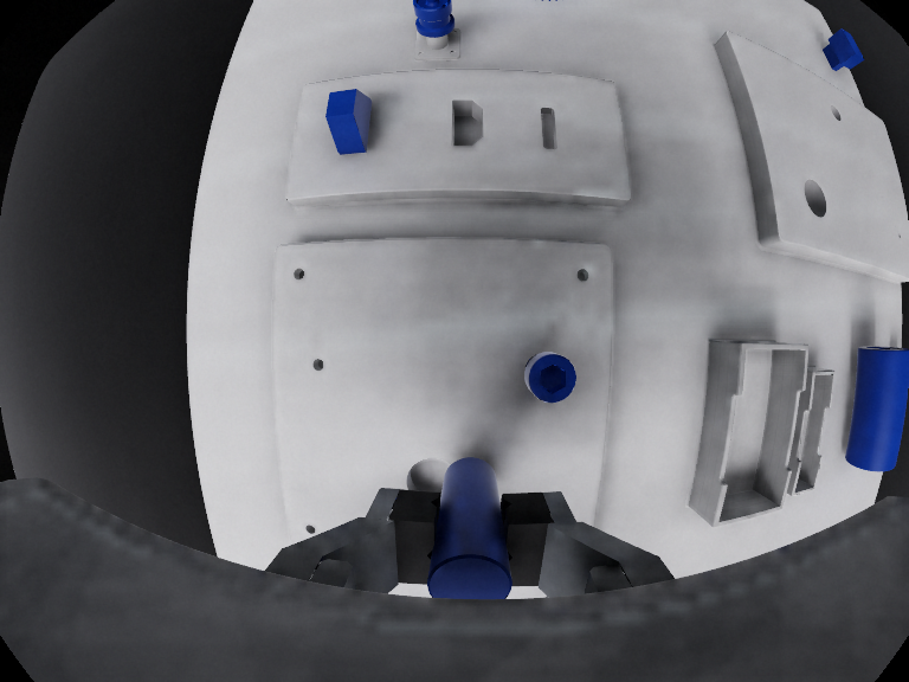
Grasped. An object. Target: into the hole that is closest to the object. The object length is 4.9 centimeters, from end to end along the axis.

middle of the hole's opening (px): [433, 483]
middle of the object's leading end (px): [470, 480]
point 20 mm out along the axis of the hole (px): [425, 512]
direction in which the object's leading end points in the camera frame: [0.04, -0.08, 1.00]
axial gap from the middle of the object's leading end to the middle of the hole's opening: 4.7 mm
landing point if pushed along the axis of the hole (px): [470, 474]
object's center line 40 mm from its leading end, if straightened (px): [468, 554]
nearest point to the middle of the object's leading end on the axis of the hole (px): [431, 489]

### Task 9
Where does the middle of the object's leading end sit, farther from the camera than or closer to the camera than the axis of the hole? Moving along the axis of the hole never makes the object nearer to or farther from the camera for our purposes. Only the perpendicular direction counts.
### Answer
closer

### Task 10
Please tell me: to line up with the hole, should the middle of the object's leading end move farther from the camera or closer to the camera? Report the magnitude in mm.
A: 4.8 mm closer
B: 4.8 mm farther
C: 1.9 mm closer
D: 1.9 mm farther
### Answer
B

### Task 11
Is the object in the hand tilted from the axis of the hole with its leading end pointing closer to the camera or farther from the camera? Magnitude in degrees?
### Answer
closer, 2 deg
